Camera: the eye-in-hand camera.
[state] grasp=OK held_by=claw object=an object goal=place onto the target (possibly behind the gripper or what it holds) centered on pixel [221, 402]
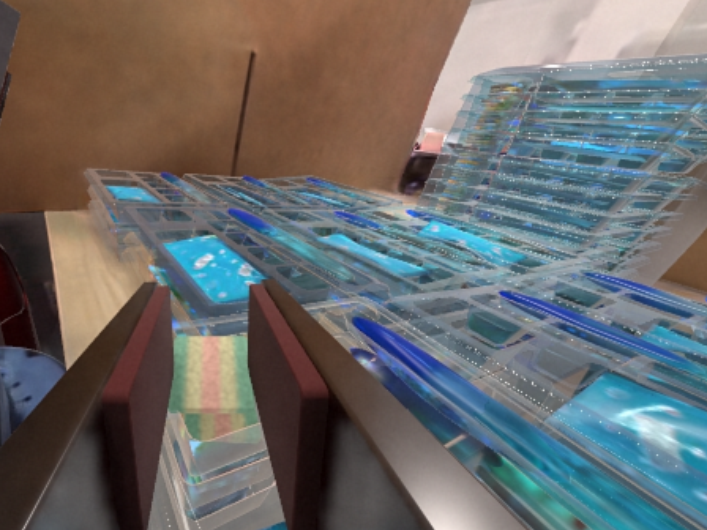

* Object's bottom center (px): (211, 374)
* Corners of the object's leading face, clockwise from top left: (175, 341), (246, 341), (255, 414), (167, 414)
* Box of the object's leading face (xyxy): [167, 341, 255, 414]
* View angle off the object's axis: 32°
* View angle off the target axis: 41°
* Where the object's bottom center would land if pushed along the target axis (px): (205, 410)
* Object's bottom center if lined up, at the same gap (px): (227, 367)
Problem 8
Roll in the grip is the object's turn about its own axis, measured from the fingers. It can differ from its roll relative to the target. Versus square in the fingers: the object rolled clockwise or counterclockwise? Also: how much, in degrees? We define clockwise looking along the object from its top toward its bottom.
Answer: 1° clockwise
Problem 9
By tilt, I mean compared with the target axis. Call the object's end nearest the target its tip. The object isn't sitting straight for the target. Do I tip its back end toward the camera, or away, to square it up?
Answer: Away
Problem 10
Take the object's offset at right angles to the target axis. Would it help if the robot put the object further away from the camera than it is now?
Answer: Yes
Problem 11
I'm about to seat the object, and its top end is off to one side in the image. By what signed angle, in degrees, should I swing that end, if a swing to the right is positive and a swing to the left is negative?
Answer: 4°
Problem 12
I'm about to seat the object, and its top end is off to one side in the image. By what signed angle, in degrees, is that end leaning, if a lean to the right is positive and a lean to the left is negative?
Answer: -4°
